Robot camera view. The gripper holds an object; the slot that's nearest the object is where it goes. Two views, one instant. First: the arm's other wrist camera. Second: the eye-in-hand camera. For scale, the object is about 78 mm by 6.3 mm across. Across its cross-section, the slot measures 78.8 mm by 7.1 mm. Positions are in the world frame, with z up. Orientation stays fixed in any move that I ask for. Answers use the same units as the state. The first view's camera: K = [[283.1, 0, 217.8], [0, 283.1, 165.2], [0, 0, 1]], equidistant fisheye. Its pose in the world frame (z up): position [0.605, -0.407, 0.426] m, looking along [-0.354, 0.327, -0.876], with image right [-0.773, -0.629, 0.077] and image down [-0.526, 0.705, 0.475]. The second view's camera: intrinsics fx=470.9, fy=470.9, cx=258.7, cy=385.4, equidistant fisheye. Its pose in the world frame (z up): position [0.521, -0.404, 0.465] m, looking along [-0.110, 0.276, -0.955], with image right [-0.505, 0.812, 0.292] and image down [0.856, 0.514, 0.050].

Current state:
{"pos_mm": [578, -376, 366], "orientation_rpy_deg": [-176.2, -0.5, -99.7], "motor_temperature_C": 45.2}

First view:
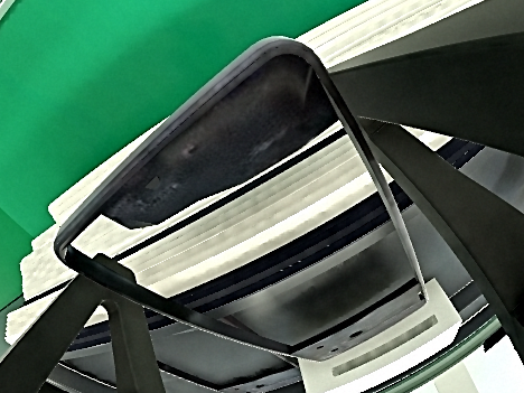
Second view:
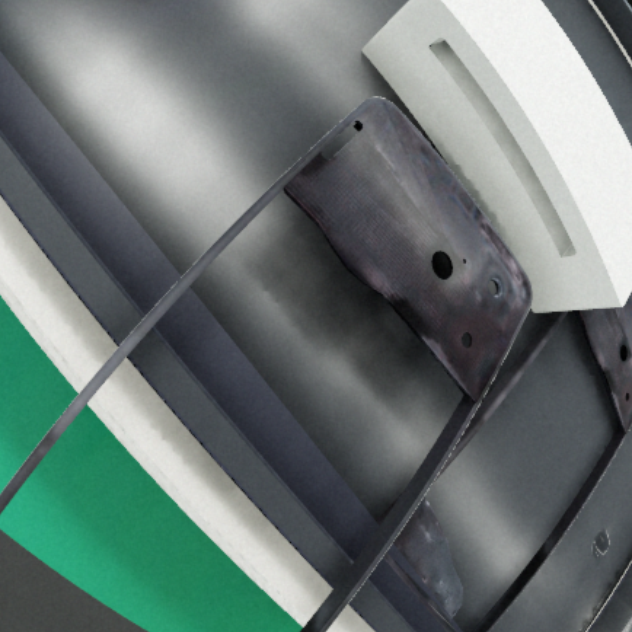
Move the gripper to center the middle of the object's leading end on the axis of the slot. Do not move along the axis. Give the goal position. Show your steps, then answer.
Now at [578, -376, 366]
Move by [-1, -3, 8]
x: 578 - 1 = 577
y: -376 - 3 = -379
z: 366 + 8 = 374
So: [577, -379, 374]
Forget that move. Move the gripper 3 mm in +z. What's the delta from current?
[0, 0, 3]
